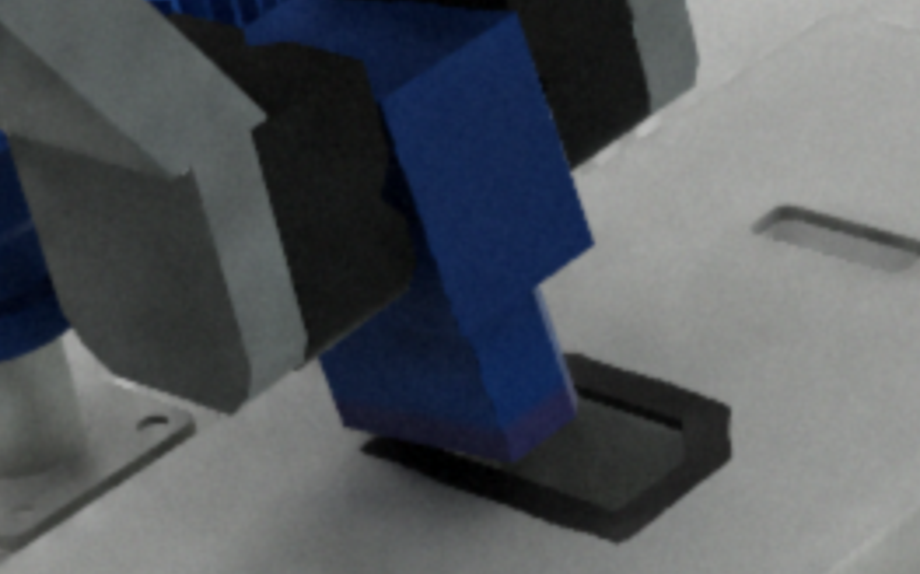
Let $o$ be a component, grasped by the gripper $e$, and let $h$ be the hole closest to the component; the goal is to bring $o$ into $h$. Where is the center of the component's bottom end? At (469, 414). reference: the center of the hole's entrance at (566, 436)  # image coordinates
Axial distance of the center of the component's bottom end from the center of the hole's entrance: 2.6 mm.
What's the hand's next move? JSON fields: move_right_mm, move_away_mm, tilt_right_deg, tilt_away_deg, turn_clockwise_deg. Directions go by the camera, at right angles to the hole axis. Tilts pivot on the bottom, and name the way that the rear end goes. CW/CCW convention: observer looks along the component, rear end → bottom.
{"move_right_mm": 5.8, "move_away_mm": -1.2, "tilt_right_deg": 5, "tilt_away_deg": -5, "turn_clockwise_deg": 0}
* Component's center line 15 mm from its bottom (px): (396, 209)
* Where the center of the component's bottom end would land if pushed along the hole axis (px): (477, 448)
